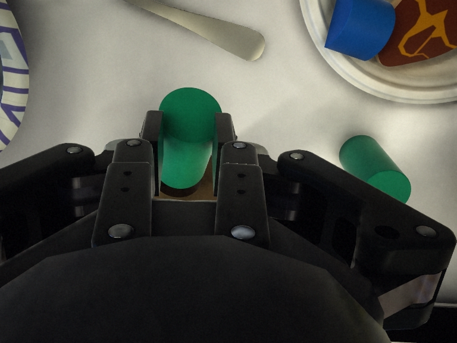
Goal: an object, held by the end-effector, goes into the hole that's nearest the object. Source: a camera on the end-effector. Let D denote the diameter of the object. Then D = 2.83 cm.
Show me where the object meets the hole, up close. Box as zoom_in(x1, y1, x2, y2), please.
zoom_in(120, 60, 290, 230)
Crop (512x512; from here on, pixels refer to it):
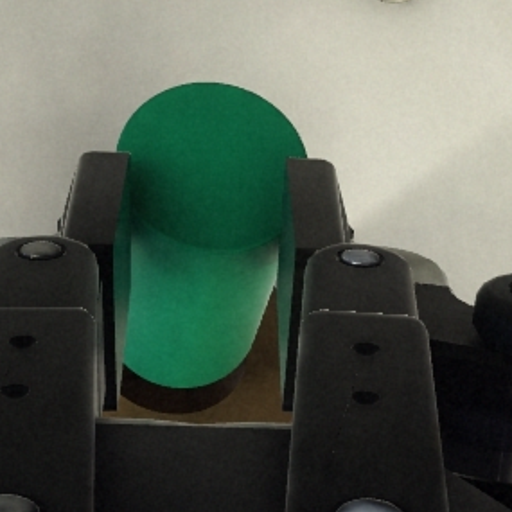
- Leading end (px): (181,316)
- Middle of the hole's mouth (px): (171,348)
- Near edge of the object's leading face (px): (162,386)
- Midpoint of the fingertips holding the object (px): (208,221)
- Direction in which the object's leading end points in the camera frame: [-0.18, 0.36, 0.91]
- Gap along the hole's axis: 10.2 mm
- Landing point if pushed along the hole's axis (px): (173,346)
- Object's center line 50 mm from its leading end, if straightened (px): (228,136)
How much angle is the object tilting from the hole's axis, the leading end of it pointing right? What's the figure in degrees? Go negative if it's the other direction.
1
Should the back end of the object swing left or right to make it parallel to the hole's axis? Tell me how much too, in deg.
Right, 1 degree
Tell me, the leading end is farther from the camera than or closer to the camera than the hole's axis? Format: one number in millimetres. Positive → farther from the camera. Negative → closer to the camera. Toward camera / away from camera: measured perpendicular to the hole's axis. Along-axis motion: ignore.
0.4
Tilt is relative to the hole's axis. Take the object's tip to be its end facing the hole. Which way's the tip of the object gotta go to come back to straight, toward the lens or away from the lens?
Toward
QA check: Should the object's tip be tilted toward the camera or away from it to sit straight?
The tip should be tilted 13° toward the camera.
